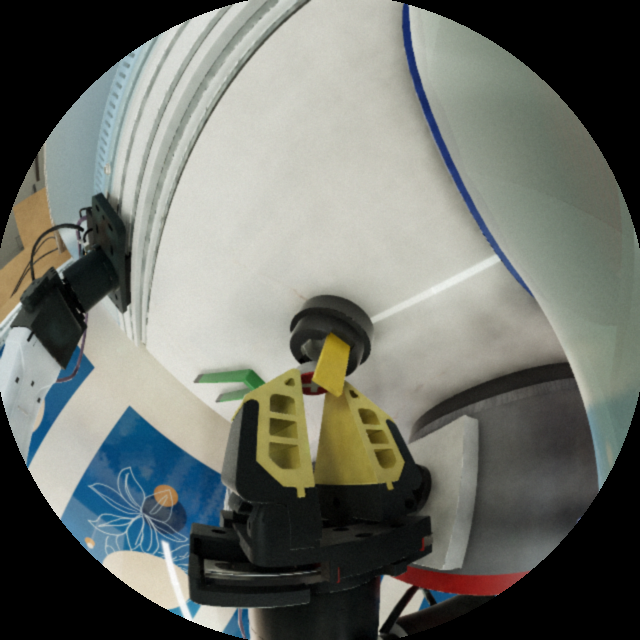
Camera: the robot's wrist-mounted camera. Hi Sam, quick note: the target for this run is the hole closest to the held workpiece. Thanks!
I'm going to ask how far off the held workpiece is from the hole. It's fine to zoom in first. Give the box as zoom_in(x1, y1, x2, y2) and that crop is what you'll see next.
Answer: zoom_in(270, 310, 370, 410)
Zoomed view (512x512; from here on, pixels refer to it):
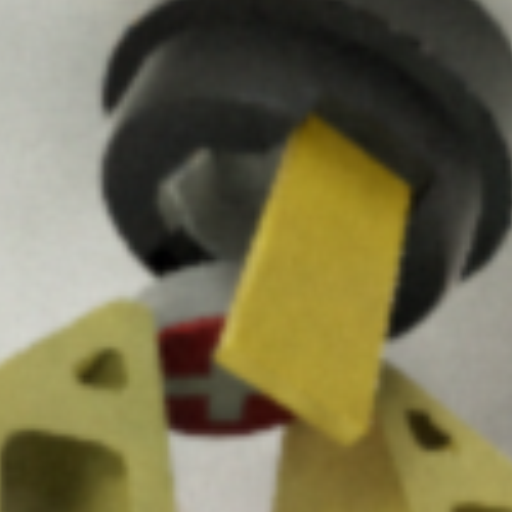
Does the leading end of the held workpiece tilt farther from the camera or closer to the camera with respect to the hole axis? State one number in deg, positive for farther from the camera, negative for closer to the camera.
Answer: 8
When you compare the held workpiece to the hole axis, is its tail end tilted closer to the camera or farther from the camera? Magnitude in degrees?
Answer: 8° closer
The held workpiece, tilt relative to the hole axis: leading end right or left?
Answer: left
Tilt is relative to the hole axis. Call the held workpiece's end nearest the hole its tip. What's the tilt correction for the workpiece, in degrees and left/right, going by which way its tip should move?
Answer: 24° right
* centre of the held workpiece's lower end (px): (222, 324)
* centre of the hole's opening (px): (257, 245)
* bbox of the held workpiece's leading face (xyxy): [120, 259, 323, 380]
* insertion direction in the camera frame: [0.34, -0.62, 0.70]
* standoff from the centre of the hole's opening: 11 mm
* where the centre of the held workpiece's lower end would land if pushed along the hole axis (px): (258, 247)
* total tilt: 25°
